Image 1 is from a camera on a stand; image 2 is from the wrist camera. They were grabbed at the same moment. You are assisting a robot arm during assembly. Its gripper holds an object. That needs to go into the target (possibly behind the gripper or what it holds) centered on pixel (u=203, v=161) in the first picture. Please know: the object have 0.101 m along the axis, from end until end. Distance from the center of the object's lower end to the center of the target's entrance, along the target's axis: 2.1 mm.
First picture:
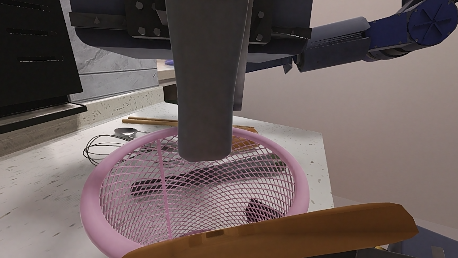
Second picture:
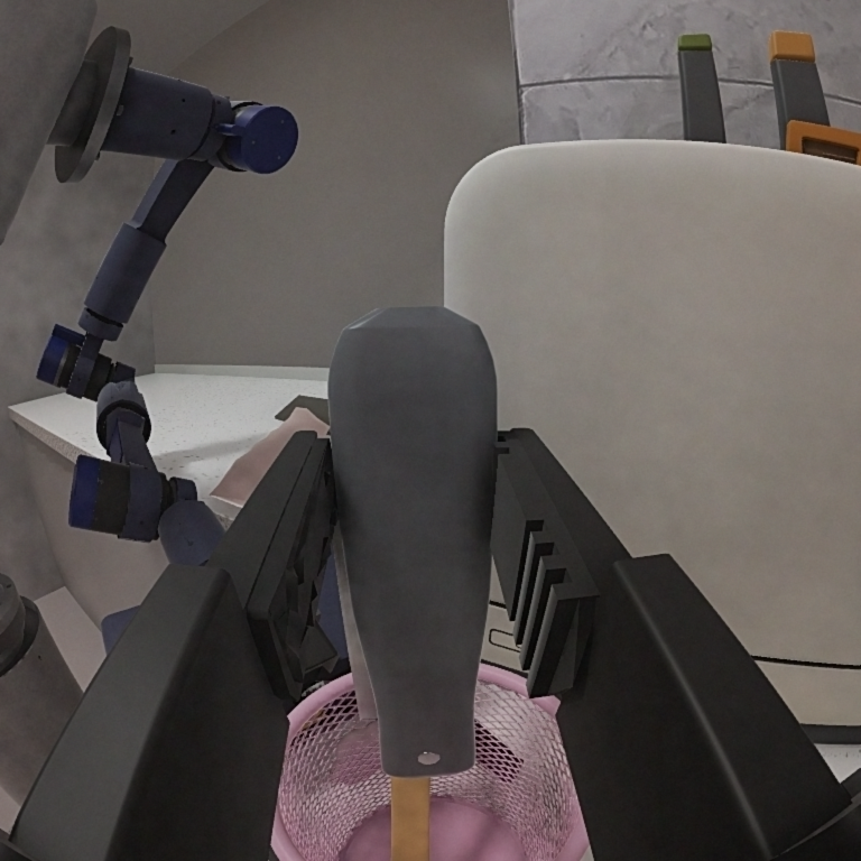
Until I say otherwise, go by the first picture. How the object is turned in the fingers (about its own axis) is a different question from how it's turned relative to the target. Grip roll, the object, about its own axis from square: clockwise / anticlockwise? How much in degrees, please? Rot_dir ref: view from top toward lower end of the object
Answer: Anticlockwise, 1°
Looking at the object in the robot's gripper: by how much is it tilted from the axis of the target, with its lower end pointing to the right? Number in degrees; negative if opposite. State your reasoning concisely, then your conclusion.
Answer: Lower end at [204, 156]
50 mm back along its center line: [207, 23]
If it were straight, that would be at [205, 23]
The difference has a component of 2.1 px to the right
At about 3.18 px/mm, that's 2.1 / 3.18 = 0.7 mm
Its top leans asin(0.7 / 50) = 1° that way, so its lower end points to the left
So: -1
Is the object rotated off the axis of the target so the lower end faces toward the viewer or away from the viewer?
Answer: Away
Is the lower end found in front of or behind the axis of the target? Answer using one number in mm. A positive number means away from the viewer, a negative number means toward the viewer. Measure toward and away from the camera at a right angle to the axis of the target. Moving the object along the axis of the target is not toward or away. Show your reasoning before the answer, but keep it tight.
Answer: The first picture: lower end at [204, 156], target at [203, 161]
The second picture: lower end at [428, 766], target at [430, 768]
Let g be the gap along the axis, d the offset away from the first picture's camera, and s the offset to the right in the first picture
s ≈ 0.4 mm
In the first picture it looks 2.1 mm out along the axis: 0.84 g + 0.55 d = 2.1
In the second picture it looks 0.7 mm out along the axis: 0.51 g - 0.86 d + 0.01 s = 0.7
Solving: g = 2.2 mm, d = 0.5 mm
So: 0.5
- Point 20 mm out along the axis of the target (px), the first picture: [203, 117]
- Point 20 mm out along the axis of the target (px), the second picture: [428, 725]
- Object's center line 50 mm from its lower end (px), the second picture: [420, 610]
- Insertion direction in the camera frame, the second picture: [0.01, 0.96, 0.26]
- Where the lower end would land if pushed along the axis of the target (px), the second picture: [428, 770]
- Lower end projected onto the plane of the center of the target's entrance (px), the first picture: [204, 160]
